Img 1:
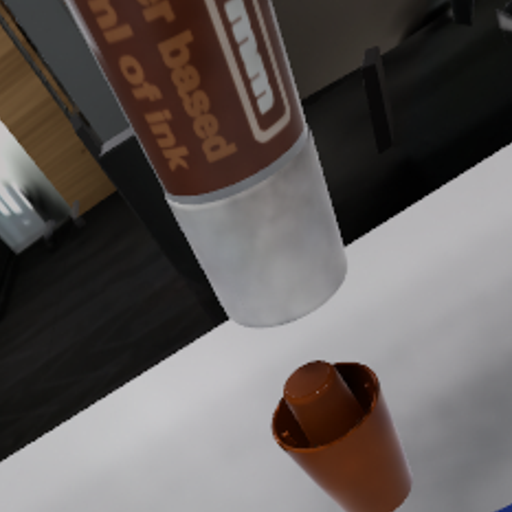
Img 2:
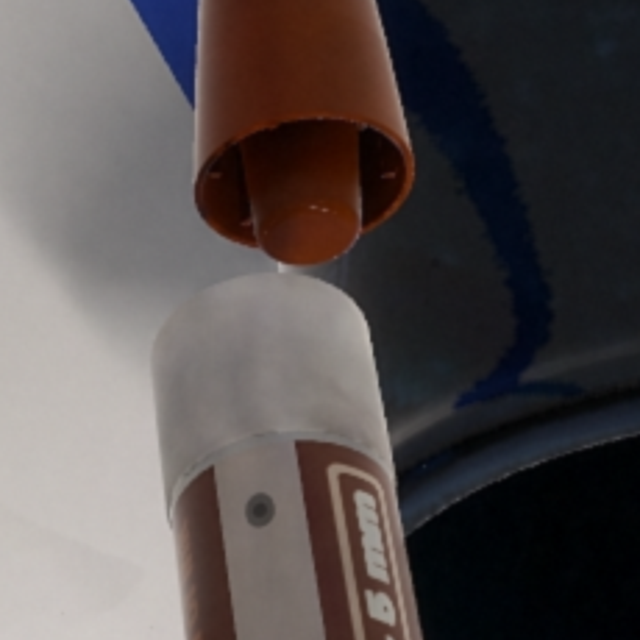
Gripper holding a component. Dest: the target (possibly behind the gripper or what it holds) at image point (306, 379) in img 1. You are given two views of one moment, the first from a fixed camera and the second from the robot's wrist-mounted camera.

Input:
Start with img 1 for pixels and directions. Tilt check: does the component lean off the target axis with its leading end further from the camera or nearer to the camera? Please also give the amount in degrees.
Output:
further, 5 degrees

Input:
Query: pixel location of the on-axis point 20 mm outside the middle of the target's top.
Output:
(233, 260)

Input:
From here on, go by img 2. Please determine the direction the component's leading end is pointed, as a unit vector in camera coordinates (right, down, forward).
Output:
[-0.04, -0.84, 0.54]

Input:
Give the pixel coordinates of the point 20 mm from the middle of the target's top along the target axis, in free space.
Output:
(330, 442)

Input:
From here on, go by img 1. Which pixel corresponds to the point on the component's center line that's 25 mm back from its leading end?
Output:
(196, 65)

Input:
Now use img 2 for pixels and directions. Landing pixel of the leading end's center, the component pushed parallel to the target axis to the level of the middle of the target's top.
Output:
(247, 228)

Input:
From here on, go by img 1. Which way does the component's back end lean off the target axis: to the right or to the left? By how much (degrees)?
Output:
right, 7 degrees

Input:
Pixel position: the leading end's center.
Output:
(285, 284)

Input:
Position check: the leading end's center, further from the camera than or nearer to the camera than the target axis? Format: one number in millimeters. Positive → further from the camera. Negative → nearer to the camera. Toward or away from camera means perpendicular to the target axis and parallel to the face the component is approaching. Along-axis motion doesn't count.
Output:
3.9

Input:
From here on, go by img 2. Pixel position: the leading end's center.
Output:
(258, 348)

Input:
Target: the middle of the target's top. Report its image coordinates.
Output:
(309, 239)

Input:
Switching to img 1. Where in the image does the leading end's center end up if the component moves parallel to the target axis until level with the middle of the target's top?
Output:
(322, 351)
